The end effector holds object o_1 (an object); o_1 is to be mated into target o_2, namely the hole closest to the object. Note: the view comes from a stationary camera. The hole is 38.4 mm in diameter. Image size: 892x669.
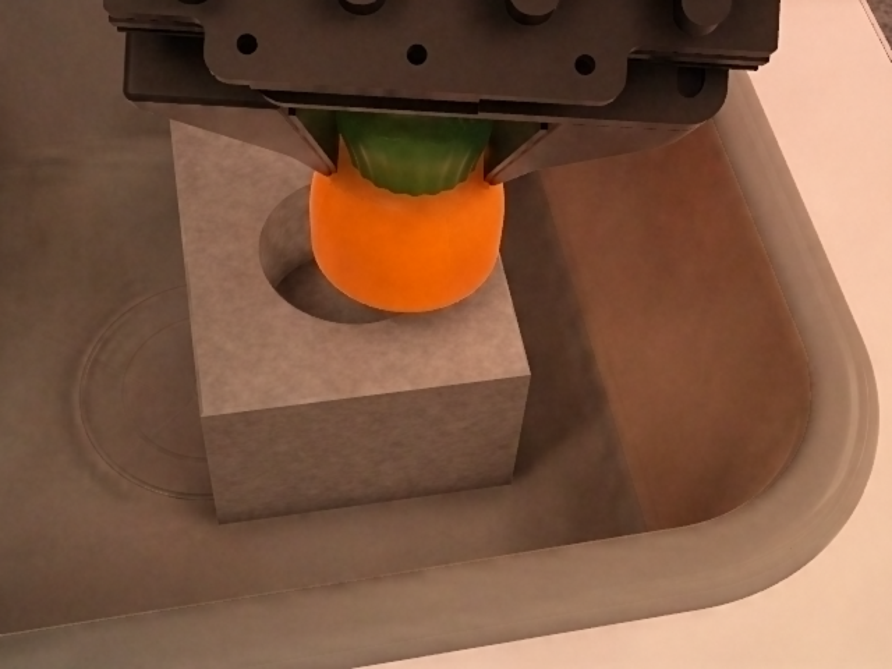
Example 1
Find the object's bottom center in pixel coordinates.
(405, 243)
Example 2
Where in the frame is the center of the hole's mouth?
(352, 247)
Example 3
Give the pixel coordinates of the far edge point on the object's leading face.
(405, 178)
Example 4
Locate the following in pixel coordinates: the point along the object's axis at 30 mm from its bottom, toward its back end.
(410, 128)
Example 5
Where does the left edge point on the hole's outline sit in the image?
(258, 245)
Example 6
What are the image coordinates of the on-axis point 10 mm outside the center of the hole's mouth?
(352, 216)
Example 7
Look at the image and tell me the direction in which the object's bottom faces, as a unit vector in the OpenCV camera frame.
[-0.05, 0.64, 0.76]
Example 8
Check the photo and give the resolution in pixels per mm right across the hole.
4.9
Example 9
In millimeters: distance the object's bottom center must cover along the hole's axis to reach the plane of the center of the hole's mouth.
8 mm
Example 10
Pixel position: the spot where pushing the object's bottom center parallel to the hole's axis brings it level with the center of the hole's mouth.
(404, 269)
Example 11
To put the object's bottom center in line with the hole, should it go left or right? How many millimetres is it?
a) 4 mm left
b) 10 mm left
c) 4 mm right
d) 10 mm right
b
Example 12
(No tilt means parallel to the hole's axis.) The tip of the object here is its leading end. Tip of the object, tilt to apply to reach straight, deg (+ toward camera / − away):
-5.4°
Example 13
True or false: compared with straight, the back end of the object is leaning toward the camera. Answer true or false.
false
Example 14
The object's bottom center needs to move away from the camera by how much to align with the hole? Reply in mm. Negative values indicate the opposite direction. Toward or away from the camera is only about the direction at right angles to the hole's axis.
5
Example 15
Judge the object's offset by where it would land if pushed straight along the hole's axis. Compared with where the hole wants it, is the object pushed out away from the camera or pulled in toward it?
Pulled in
